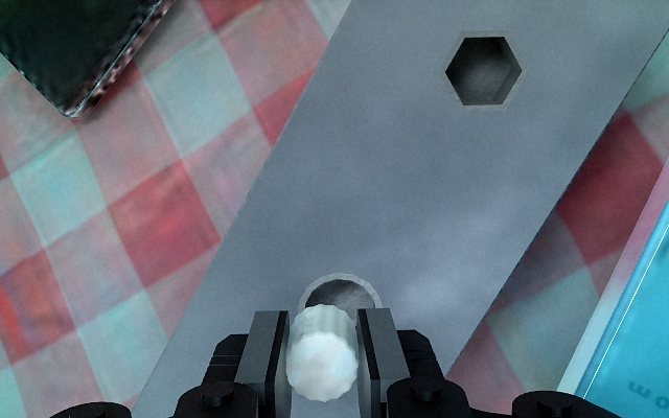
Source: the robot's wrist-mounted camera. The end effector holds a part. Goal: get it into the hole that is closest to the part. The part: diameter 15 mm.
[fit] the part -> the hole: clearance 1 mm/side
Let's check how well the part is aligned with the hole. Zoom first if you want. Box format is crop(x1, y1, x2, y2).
crop(230, 258, 390, 418)
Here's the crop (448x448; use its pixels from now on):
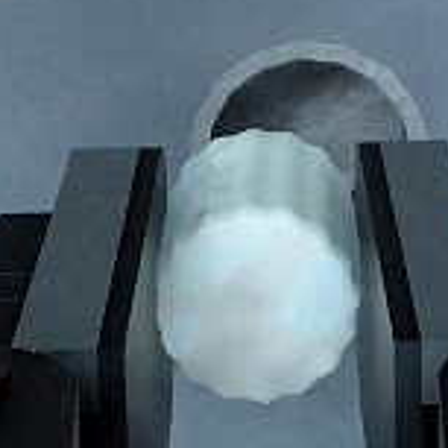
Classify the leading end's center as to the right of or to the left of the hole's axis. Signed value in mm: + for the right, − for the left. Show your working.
Leading end at [261, 219], hole at [309, 155]
Gap along the axis ≈ 14.3 mm
Pushed straight in, it lands at [265, 151]
Its miss has a component of 43.2 px to the left
Scale that way ≈ 11.74 px/mm
Offset = 43.2 / 11.74 = 3.7 mm
=> -3.7
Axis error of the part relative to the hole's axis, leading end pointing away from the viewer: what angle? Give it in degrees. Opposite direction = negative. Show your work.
If it were straight, the part would be seen about 23° from end-on
It's seen about 19° from end-on
Its tail end leans 23 - 19 = 4° toward the viewer, so its leading end points away from the viewer
=> 4
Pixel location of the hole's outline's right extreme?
[410, 159]
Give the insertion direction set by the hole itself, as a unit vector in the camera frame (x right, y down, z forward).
[0.01, -0.24, 0.97]
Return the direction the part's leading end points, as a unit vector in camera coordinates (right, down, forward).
[0.00, -0.16, 0.99]
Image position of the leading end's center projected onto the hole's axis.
[308, 223]
